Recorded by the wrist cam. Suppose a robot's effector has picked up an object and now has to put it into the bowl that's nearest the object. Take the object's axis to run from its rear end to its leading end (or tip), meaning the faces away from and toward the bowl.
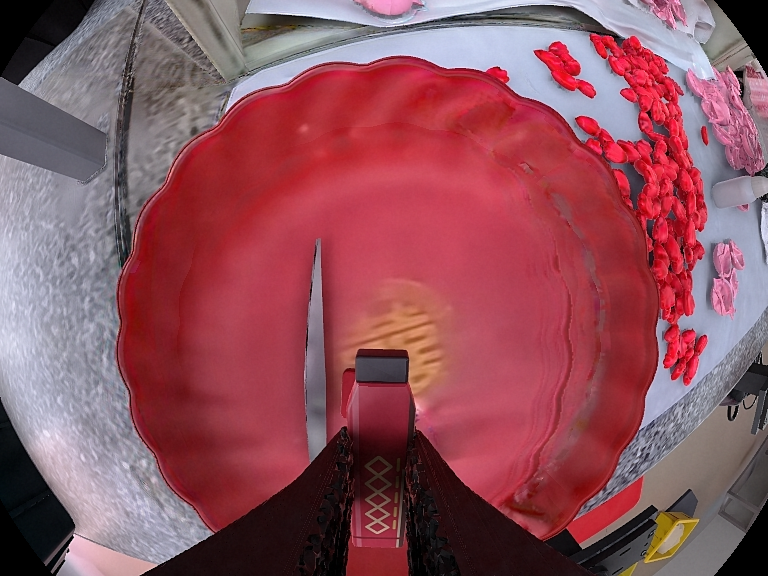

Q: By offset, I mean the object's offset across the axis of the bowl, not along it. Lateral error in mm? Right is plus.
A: -9 mm

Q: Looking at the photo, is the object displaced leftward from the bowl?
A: Yes

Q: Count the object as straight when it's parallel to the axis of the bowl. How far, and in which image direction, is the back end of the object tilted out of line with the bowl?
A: 2° to the left

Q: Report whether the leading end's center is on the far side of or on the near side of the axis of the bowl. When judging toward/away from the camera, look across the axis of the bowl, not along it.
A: far side

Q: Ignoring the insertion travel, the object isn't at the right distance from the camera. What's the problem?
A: It's too far from the camera.

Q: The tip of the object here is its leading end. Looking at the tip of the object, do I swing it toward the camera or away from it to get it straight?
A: Away

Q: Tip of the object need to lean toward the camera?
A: No
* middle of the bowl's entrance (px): [401, 388]
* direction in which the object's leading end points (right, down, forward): [0.00, -0.10, 1.00]
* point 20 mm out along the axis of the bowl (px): [407, 412]
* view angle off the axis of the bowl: 21°
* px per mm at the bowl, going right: 2.9
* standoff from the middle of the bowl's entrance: 15 mm
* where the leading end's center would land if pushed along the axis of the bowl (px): [379, 437]
